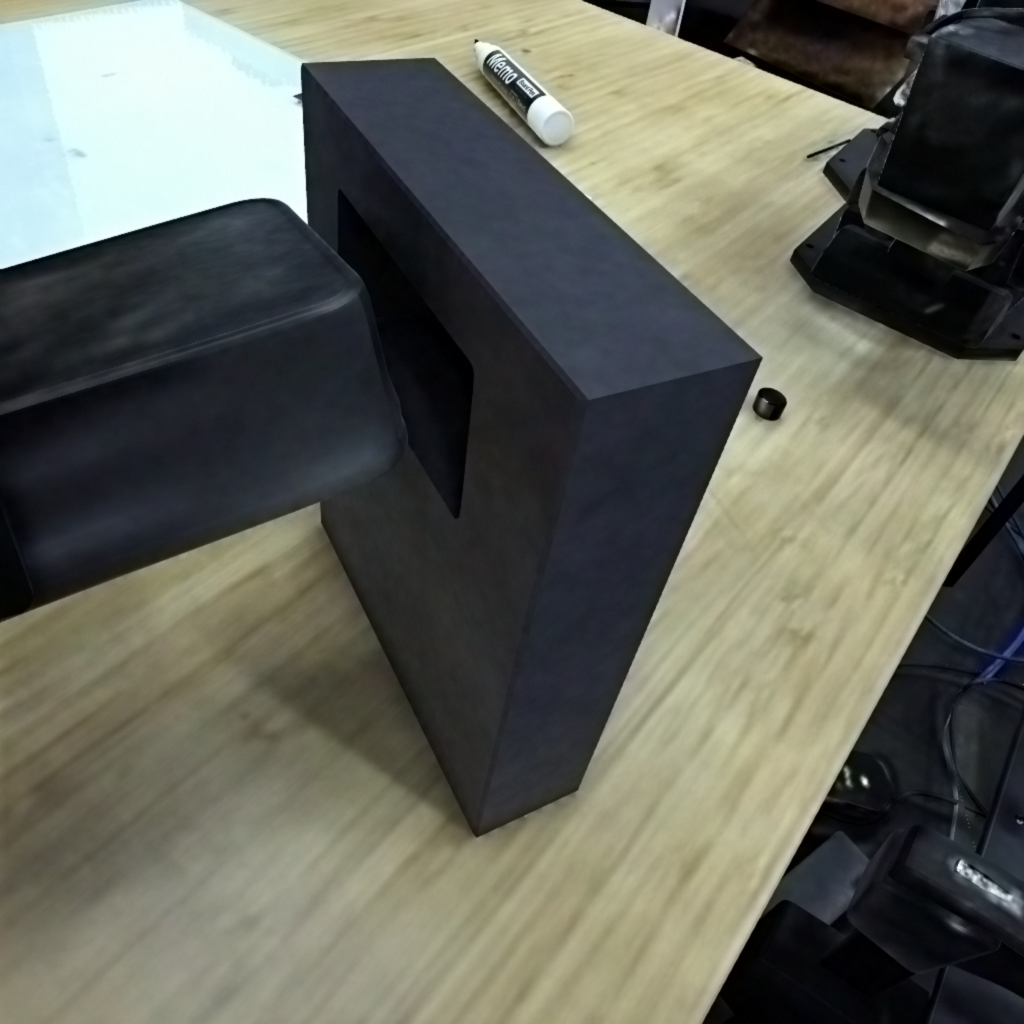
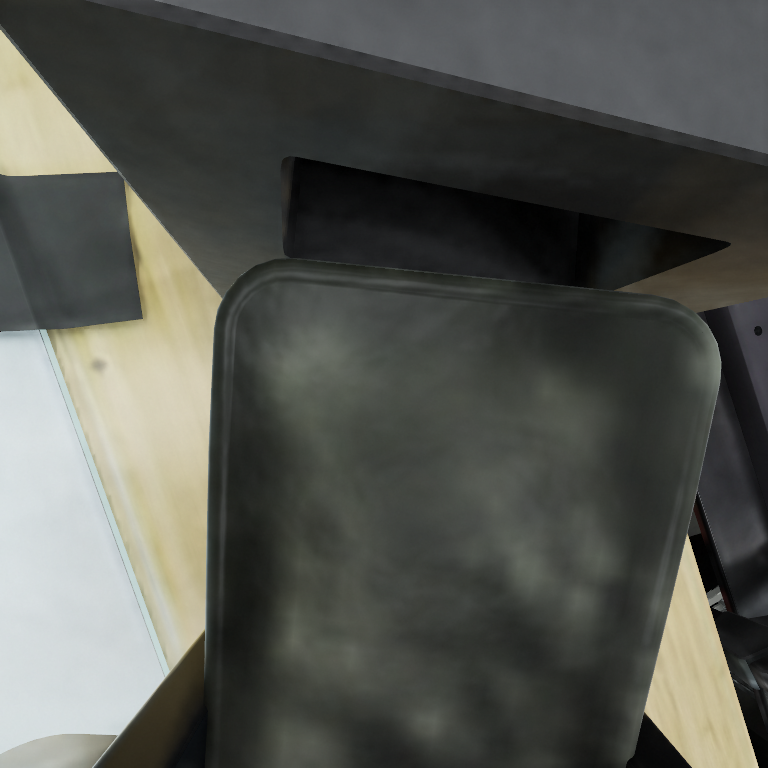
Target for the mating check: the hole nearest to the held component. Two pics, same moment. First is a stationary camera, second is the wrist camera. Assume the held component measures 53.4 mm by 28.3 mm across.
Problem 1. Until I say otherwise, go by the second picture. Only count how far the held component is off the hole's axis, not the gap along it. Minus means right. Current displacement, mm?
2.5 mm
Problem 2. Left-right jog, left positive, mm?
-2.5 mm
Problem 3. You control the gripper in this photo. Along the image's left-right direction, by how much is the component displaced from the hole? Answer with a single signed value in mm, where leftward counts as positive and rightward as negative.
+2.5 mm
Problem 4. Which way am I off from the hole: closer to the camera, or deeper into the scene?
Closer to the camera.
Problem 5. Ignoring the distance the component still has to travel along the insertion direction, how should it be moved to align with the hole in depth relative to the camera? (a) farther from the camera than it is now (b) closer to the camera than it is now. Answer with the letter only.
a
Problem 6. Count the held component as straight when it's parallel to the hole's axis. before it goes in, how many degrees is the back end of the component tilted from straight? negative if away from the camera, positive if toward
-9°
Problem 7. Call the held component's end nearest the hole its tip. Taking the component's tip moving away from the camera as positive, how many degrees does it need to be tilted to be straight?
9°
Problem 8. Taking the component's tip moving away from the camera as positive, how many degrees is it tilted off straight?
-9°
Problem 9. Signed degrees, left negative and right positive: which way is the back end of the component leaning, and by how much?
-2°
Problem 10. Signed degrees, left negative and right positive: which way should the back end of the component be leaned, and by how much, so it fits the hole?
+2°
